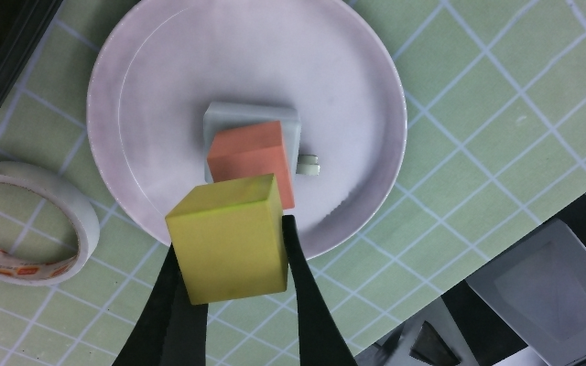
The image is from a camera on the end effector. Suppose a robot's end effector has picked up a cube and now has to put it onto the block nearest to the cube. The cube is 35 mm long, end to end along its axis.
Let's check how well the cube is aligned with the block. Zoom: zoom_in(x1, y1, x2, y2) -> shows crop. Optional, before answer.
zoom_in(100, 80, 340, 320)
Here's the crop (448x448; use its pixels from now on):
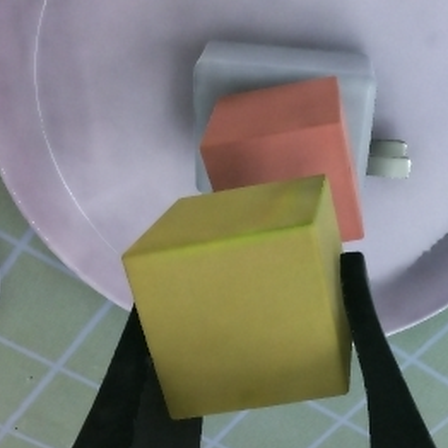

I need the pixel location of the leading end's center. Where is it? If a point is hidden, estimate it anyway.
(268, 255)

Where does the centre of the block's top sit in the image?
(285, 195)

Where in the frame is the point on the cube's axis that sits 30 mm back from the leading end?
(243, 315)

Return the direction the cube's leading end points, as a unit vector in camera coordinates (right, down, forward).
[0.02, -0.28, 0.96]

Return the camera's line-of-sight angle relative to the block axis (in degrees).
29.3°

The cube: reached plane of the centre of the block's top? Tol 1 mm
No

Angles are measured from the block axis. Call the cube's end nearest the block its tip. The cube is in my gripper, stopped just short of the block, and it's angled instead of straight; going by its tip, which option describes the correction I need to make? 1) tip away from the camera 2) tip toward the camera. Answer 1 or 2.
2

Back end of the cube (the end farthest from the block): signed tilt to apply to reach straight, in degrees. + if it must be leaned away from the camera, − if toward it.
12.2°

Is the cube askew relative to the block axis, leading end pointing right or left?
Right

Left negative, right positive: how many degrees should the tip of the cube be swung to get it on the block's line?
-5.8°

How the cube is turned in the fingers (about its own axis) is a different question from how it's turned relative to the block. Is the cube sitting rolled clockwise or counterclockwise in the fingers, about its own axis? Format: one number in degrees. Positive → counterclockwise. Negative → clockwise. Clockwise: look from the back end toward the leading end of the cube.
+2.9

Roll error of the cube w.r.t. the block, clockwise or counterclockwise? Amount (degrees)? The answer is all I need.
Counterclockwise, 0.4°

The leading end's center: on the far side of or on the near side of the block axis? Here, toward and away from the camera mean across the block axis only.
Far side

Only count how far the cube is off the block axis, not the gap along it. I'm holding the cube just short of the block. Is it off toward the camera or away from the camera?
It's off away from the camera.
